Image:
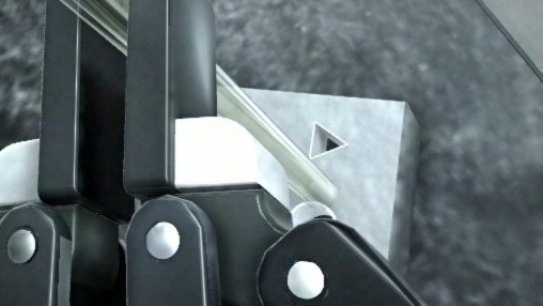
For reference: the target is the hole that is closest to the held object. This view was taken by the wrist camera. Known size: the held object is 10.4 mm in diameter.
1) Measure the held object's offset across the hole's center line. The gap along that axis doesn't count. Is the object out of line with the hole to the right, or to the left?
right
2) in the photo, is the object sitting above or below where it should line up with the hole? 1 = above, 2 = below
1
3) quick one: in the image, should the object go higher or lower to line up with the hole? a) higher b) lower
b
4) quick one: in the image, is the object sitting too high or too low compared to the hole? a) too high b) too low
a
